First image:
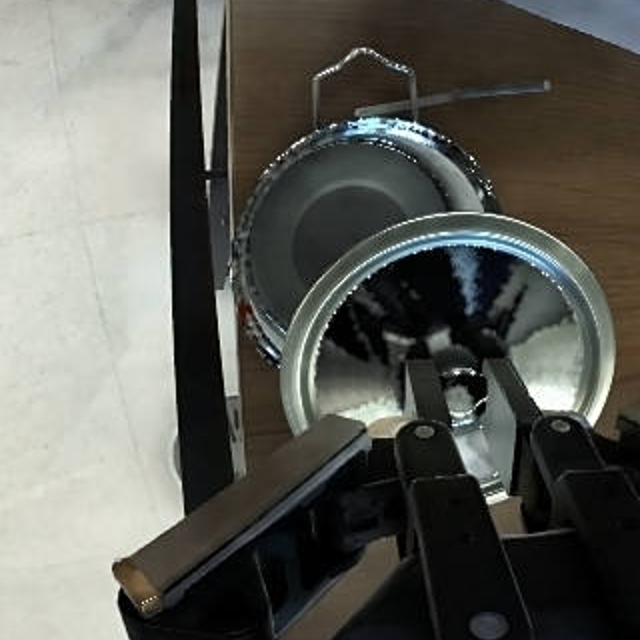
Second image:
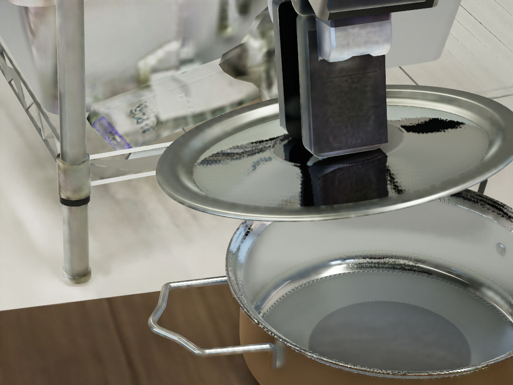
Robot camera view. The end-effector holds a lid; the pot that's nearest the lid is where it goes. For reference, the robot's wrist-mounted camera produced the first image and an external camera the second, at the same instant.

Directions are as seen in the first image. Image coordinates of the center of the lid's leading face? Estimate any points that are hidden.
(452, 377)
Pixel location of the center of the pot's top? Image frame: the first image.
(378, 265)
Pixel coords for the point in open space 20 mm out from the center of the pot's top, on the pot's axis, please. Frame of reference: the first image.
(397, 280)
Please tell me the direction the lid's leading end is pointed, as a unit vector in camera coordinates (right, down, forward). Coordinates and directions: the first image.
[0.02, -0.44, 0.90]
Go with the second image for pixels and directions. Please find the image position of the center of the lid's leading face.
(339, 156)
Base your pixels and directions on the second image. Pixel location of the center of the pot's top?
(397, 266)
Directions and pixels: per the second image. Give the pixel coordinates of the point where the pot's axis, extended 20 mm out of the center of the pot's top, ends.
(402, 207)
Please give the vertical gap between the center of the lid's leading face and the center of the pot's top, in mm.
45.3
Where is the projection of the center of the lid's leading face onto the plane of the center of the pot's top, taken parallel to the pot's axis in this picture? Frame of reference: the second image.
(330, 293)
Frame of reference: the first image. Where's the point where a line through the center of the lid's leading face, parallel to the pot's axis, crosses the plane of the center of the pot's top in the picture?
(400, 328)
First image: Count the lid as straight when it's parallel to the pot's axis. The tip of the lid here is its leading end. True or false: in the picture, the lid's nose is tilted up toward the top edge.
True
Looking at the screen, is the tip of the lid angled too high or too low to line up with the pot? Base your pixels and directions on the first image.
Too high
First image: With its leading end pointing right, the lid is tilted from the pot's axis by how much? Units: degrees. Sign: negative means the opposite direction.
+13.5
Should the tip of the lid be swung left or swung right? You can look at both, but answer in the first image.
It should be swung left.
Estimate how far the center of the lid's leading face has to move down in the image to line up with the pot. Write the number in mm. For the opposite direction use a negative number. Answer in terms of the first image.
-22.9
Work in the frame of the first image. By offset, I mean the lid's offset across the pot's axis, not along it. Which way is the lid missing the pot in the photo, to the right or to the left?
It's missing it to the right.
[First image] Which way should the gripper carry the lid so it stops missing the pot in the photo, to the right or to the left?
It should carry it to the left.
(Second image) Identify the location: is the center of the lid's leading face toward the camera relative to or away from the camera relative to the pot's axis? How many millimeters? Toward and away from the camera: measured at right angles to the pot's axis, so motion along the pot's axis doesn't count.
16.5 mm toward
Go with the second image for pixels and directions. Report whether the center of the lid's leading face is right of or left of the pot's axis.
Left
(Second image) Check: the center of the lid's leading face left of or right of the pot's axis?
Left
